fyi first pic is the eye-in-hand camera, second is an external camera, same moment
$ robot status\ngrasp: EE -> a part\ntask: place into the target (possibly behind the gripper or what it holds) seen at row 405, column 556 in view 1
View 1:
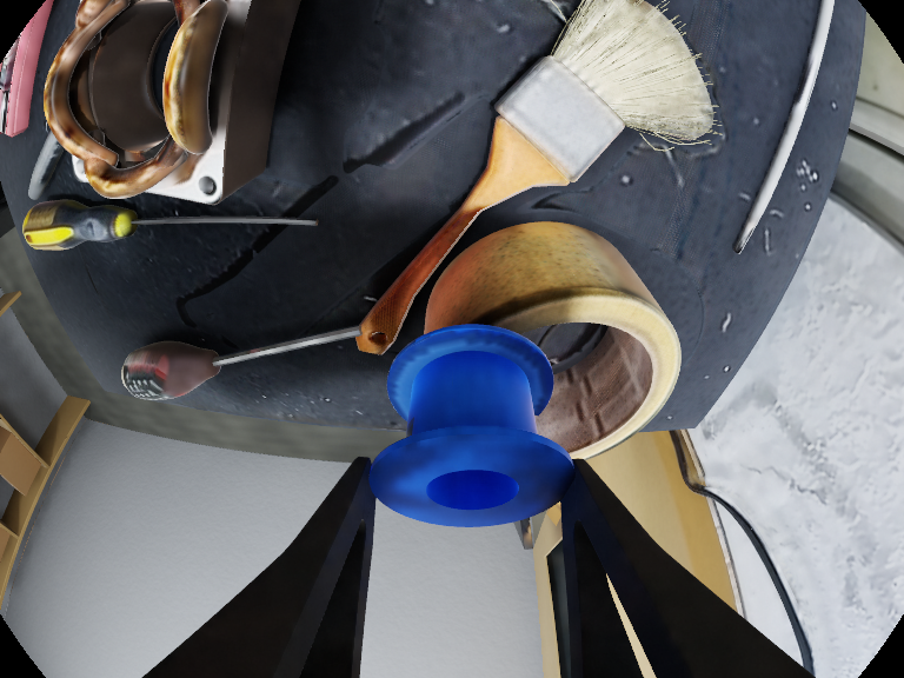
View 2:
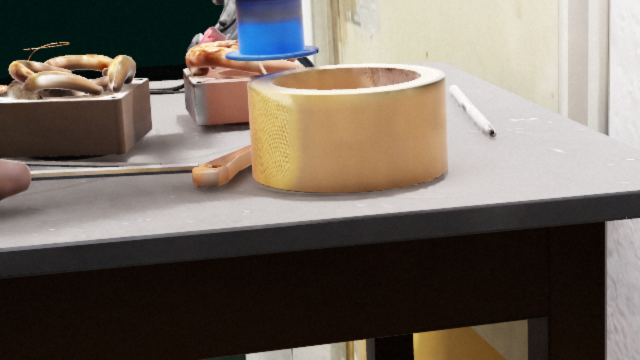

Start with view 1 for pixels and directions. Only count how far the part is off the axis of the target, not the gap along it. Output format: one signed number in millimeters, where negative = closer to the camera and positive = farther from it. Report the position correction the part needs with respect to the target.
30.9

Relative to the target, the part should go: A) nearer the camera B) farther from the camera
B

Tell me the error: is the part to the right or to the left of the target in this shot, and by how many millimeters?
To the left, 27.7 millimeters

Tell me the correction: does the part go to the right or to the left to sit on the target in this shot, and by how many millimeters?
To the right, 27.7 millimeters

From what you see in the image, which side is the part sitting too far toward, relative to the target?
The left
